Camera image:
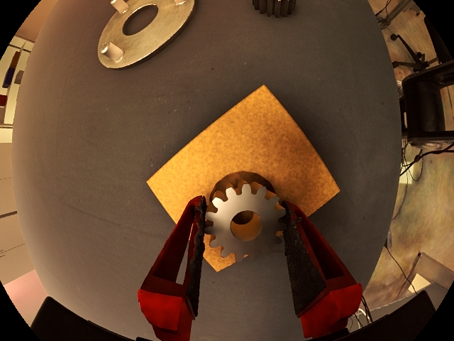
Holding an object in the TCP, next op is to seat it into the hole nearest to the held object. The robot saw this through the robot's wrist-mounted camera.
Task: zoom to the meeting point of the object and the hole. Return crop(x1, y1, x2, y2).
crop(170, 140, 320, 290)
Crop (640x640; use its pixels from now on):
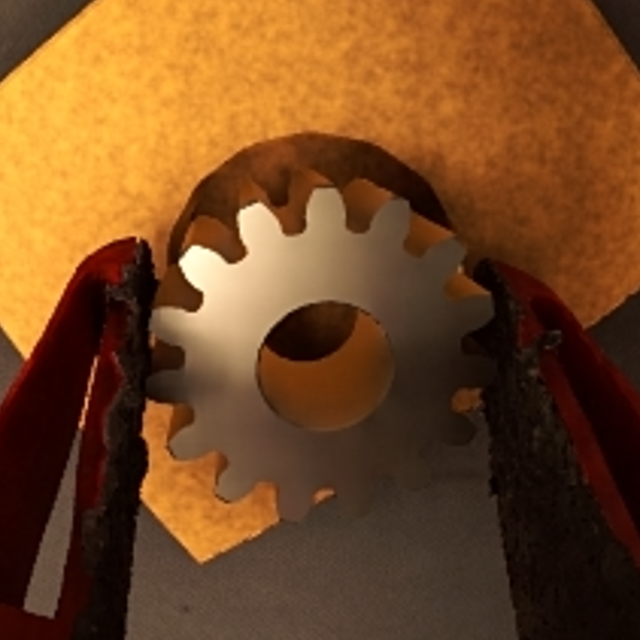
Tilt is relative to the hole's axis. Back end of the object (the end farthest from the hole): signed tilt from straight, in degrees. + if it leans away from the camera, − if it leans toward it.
-5°
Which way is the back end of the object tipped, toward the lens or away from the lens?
Toward the lens
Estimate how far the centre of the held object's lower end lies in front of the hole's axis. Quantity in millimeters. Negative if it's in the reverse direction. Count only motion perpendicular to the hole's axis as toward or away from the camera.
-3.2
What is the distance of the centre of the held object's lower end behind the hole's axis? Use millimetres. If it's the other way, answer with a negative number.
+3.2
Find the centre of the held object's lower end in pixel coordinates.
[305, 311]
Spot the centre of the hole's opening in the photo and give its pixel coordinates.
[312, 283]
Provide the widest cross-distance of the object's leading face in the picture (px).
284
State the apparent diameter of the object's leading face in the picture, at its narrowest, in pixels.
269
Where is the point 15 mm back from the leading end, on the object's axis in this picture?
[316, 342]
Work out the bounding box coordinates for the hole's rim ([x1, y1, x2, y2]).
[165, 131, 462, 417]
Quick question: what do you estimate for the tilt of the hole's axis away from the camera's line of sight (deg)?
17
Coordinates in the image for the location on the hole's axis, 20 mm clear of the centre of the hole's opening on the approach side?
[303, 328]
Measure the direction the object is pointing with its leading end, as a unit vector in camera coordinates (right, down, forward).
[-0.01, -0.02, 1.00]
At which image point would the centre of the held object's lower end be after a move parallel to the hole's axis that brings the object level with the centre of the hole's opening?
[307, 302]
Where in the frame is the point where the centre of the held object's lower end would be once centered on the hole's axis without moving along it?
[311, 291]
